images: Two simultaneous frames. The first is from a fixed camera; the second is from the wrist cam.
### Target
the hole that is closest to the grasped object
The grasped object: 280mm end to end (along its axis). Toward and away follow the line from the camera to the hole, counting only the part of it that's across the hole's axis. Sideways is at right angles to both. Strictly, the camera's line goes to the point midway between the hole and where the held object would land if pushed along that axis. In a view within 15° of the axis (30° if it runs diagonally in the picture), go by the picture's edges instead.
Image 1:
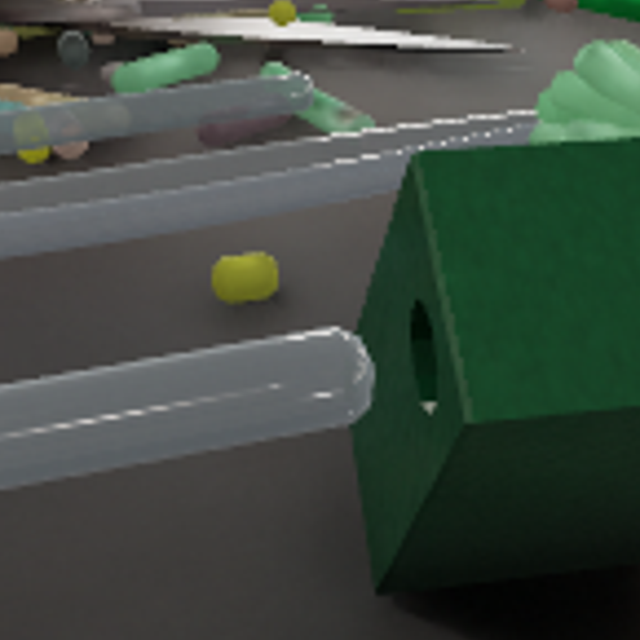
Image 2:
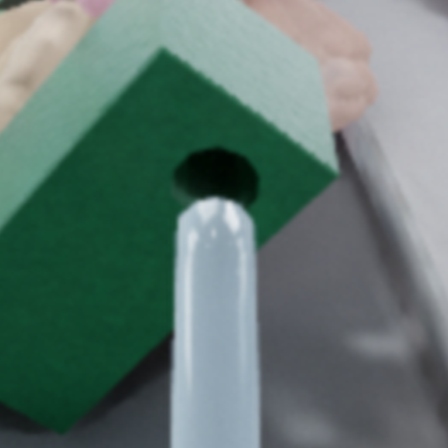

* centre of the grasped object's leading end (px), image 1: (373, 369)
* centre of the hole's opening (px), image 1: (423, 354)
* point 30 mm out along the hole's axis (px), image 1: (16, 392)
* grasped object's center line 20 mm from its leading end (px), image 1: (106, 418)
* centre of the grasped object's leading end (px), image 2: (215, 213)
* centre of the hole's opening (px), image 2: (215, 184)
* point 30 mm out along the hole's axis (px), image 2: (222, 388)
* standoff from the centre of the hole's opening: 3.8 mm
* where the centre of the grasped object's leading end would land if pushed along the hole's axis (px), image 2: (214, 192)
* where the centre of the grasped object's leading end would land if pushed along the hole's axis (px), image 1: (422, 364)
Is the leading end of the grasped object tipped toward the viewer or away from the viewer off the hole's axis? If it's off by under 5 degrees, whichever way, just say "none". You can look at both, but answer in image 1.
none
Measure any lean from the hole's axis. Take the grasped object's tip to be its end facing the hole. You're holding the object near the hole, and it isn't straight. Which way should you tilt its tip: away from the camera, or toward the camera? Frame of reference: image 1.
away
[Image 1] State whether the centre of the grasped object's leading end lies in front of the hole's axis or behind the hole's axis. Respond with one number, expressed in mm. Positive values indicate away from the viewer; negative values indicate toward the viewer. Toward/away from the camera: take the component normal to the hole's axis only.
+0.5
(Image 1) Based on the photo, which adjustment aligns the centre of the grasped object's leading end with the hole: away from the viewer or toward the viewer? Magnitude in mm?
toward, 0.5 mm
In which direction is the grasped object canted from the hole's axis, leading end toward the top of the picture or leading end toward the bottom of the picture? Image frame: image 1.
up
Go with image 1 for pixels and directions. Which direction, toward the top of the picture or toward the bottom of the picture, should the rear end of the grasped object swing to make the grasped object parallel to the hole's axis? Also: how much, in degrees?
up, 4.8 degrees
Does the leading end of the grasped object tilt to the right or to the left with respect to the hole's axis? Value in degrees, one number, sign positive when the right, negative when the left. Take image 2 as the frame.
+1.0
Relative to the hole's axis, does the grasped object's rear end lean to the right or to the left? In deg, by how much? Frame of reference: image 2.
left, 1.0 degrees
